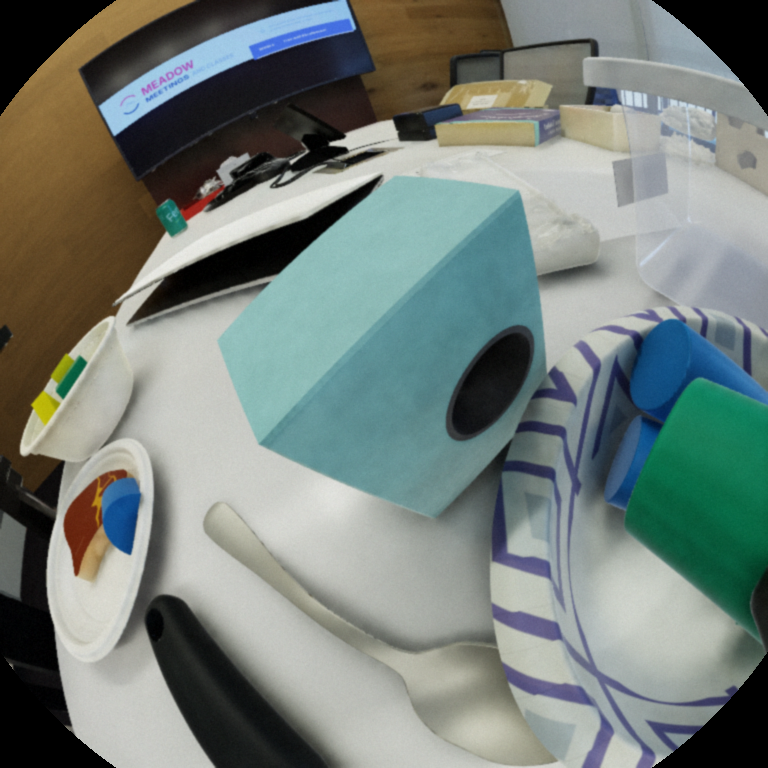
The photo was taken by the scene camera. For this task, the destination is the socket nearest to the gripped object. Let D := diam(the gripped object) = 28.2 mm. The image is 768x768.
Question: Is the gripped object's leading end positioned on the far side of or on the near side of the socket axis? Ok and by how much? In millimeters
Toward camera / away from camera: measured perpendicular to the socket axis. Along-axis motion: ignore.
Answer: 12.8 mm to the near side

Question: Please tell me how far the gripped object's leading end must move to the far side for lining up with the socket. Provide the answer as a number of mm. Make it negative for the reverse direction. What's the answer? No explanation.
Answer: 12.8

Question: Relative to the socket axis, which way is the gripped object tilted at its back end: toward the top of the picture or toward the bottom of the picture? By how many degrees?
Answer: 5.9° up

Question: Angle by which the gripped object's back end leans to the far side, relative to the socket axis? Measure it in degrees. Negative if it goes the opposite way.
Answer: -22.4

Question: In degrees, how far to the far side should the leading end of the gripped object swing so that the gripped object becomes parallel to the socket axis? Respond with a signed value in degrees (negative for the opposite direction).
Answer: -22.4

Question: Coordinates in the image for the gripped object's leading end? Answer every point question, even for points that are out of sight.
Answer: (670, 458)

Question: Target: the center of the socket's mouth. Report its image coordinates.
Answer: (494, 386)

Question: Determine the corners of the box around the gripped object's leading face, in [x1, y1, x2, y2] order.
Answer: [622, 376, 704, 531]

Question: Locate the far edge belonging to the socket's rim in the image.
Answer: (513, 396)

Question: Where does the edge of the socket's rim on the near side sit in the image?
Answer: (468, 373)

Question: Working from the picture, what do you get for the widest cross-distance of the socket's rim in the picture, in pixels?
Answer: 118

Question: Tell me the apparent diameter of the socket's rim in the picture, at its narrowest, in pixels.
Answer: 50

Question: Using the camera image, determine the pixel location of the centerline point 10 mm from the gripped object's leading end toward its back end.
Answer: (716, 485)

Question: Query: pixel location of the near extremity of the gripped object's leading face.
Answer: (653, 441)

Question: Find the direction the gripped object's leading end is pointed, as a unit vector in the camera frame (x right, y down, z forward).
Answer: [-0.32, -0.31, 0.90]

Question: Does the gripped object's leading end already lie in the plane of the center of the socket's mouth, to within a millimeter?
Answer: No

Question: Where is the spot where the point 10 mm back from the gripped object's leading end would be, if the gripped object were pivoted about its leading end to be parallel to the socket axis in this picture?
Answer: (710, 491)

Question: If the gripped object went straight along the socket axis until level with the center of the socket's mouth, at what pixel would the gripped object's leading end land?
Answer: (494, 339)
